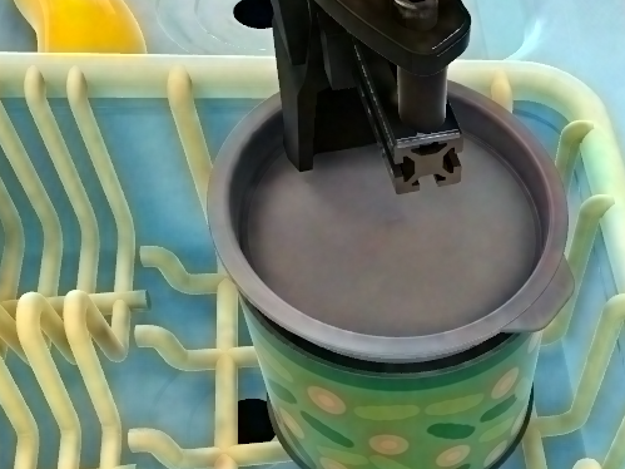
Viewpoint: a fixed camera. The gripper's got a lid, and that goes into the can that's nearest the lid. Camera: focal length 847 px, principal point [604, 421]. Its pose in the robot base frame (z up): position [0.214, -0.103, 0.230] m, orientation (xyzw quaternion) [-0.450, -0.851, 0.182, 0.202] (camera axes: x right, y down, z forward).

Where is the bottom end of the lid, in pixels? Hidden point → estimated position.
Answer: [396, 232]
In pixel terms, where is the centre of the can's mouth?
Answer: [398, 246]
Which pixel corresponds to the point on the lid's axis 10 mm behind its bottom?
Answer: [395, 200]
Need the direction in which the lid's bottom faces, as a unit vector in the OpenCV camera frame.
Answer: [-0.20, 0.41, 0.89]
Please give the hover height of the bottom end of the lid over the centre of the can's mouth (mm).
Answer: 4.4
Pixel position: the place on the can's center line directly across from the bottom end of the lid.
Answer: [397, 231]
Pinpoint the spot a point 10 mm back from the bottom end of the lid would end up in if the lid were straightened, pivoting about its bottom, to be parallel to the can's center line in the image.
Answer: [394, 196]
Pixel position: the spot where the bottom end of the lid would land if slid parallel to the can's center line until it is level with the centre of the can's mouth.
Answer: [397, 247]
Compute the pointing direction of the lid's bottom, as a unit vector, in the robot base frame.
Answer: [-0.07, -0.06, -1.00]
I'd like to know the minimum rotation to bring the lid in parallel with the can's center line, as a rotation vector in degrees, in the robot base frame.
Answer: [4, -4, 0]
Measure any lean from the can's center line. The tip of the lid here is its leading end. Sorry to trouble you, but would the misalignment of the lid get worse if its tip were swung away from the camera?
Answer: Yes
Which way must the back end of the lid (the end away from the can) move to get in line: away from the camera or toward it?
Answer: Away from the camera
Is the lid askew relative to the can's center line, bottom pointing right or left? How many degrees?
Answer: 0.3 degrees left
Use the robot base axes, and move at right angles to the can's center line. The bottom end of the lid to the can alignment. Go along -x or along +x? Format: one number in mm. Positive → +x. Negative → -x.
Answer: -0.4
